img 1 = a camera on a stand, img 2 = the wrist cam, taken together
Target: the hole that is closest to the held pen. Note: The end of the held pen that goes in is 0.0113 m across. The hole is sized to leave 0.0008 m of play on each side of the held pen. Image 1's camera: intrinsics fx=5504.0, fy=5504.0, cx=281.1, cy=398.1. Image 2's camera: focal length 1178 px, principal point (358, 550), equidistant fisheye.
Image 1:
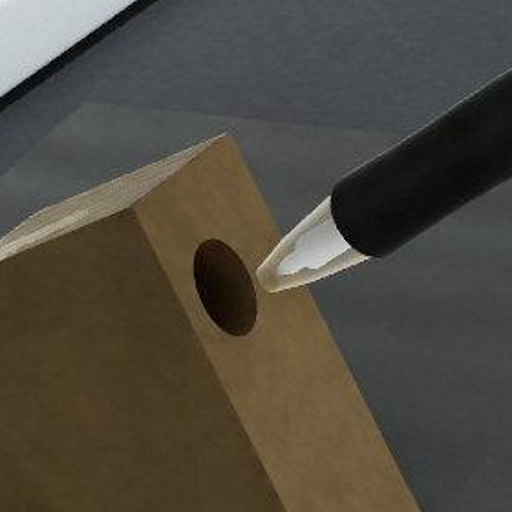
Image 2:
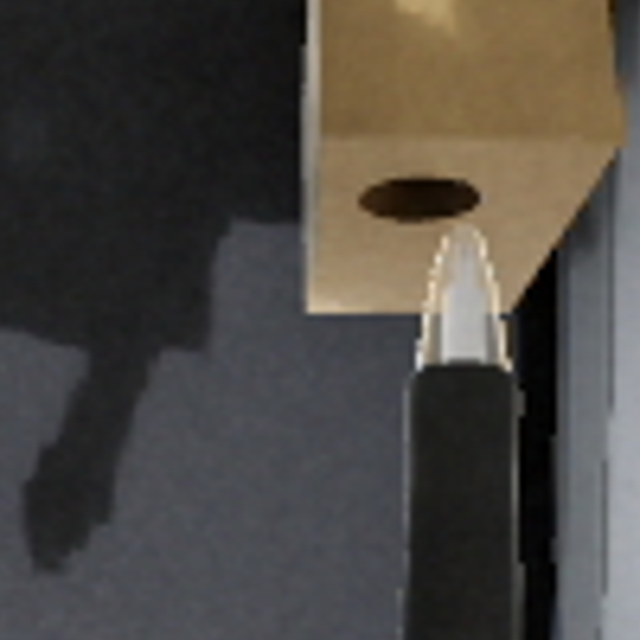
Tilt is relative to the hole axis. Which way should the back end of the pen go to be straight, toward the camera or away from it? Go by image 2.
Away from the camera, by 10°.
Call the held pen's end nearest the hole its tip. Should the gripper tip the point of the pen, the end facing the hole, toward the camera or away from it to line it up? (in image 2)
Toward the camera
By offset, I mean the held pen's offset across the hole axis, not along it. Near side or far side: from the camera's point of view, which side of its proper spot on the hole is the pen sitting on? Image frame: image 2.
Far side
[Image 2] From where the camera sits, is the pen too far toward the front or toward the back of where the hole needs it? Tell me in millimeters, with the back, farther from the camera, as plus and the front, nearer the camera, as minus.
+2.5 mm
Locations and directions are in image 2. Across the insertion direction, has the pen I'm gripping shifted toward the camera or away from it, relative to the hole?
It has shifted away from the camera.
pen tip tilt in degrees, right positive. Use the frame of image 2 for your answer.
2
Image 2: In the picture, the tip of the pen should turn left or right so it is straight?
left
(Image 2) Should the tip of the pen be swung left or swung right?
It should be swung left.
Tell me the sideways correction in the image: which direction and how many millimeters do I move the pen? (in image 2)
Left, 4.4 mm
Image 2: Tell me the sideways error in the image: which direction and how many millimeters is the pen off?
Right, 4.4 mm
